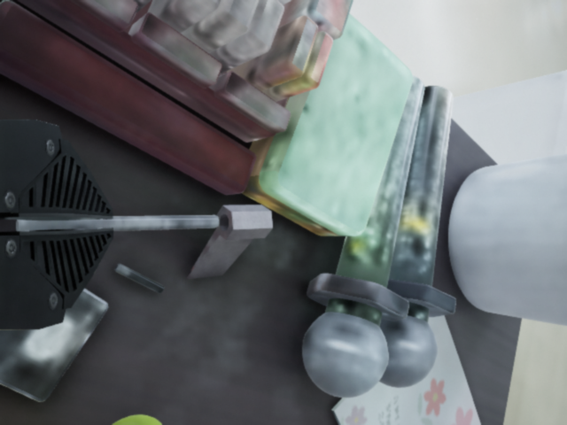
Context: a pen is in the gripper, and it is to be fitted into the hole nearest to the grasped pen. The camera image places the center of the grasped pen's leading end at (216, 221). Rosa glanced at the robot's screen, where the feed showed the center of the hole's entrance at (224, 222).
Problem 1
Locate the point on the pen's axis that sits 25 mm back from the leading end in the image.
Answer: (170, 222)
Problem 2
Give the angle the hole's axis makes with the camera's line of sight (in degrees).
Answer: 58 deg
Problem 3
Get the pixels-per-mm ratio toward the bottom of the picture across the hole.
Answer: 1.9
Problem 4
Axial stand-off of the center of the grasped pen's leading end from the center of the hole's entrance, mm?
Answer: 6 mm
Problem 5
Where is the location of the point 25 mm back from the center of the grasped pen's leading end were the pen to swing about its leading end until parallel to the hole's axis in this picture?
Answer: (170, 222)
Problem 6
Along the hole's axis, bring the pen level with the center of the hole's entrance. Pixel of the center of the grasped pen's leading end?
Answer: (227, 221)
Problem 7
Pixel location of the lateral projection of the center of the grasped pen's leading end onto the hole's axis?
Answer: (213, 223)
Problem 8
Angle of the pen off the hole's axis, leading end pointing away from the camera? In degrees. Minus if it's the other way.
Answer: 0
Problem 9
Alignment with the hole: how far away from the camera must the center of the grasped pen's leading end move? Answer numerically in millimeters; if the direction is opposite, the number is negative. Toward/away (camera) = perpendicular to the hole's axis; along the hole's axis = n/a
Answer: 3
